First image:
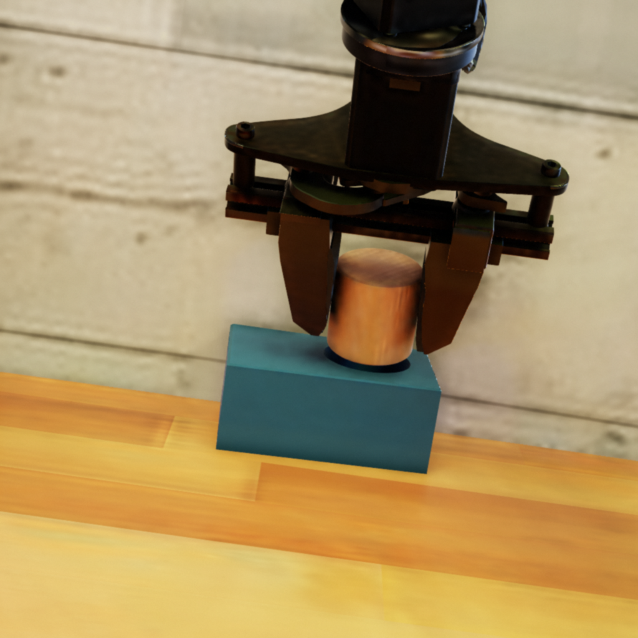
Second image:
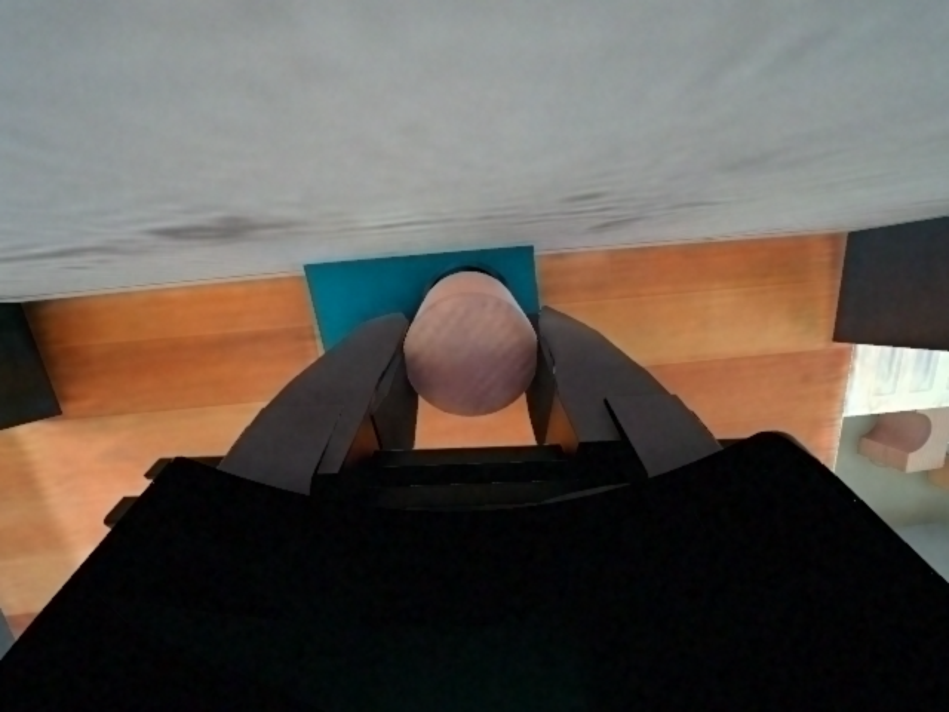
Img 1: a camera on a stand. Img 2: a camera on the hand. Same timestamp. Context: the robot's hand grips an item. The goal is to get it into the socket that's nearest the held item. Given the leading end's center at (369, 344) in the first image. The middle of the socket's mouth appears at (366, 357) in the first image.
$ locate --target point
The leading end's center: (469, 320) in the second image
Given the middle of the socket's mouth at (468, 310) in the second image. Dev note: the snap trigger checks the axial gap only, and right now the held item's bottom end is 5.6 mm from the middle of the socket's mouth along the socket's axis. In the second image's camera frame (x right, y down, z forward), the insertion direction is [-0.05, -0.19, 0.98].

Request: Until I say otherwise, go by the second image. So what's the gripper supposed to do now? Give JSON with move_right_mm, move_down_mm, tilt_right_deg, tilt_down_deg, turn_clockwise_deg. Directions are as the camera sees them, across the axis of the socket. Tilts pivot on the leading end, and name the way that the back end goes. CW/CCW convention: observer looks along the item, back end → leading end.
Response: {"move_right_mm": -0.2, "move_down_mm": -2.9, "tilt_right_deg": 1, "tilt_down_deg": -12, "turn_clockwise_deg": 0}
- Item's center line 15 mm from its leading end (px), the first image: (374, 304)
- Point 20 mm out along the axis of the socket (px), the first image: (376, 301)
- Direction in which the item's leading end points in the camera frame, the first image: [-0.10, 0.88, 0.47]
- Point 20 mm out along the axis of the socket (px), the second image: (470, 314)
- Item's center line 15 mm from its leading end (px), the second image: (470, 338)
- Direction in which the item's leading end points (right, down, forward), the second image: [-0.03, -0.39, 0.92]
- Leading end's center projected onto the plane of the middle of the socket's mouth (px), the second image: (468, 319)
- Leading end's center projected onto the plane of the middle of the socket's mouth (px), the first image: (366, 360)

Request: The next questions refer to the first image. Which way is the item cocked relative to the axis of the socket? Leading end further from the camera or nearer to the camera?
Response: Further

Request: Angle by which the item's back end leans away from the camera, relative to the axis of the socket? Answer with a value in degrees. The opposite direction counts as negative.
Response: -12
